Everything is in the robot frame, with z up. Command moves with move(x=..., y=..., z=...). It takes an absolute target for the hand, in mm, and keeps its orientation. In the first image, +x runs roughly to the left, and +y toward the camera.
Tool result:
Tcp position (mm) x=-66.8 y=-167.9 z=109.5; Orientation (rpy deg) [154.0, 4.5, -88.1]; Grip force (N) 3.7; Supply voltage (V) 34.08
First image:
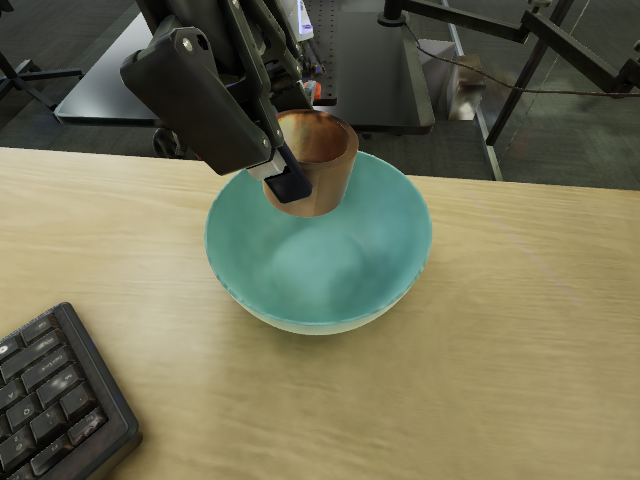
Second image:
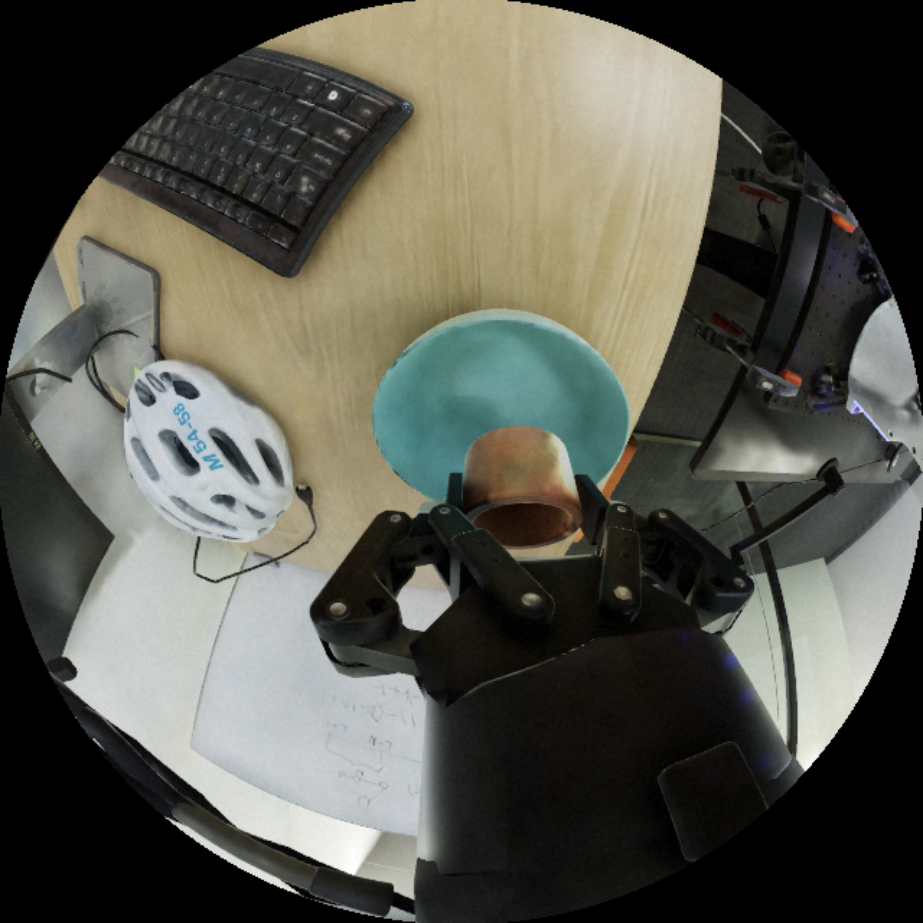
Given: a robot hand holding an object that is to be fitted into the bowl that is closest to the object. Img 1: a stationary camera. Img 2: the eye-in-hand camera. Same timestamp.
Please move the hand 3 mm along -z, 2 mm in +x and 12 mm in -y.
move(x=-64.8, y=-179.9, z=106.5)
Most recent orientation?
[154.0, 4.5, -88.1]
